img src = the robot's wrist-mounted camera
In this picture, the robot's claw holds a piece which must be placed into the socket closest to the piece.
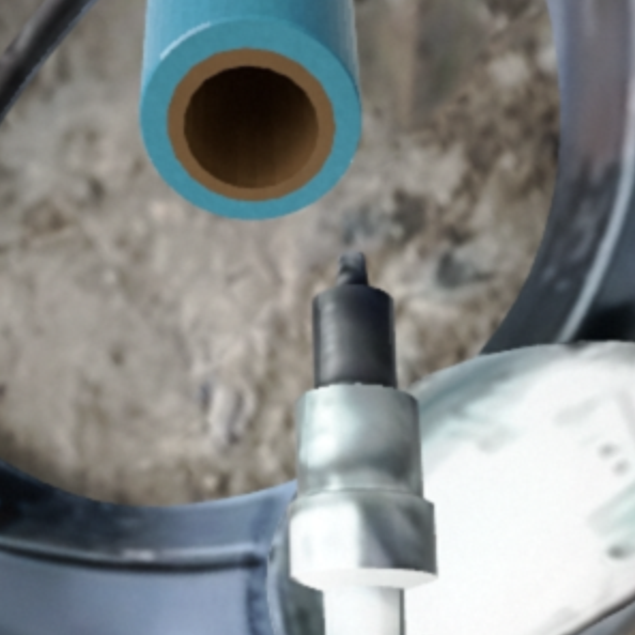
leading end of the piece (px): (351, 256)
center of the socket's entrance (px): (251, 131)
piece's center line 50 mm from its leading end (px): (364, 581)
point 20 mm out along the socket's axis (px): (251, 218)

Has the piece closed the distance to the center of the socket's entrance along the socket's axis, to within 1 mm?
no
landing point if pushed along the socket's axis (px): (342, 121)

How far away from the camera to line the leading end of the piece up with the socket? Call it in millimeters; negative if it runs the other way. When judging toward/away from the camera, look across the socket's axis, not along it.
+0.9

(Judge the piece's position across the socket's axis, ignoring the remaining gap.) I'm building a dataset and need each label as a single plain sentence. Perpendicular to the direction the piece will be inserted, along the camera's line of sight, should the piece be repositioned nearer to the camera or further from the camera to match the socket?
It should be repositioned further from the camera.

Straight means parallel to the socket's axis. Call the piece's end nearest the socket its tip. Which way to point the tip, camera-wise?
Away from the camera.

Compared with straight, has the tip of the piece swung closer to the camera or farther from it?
closer
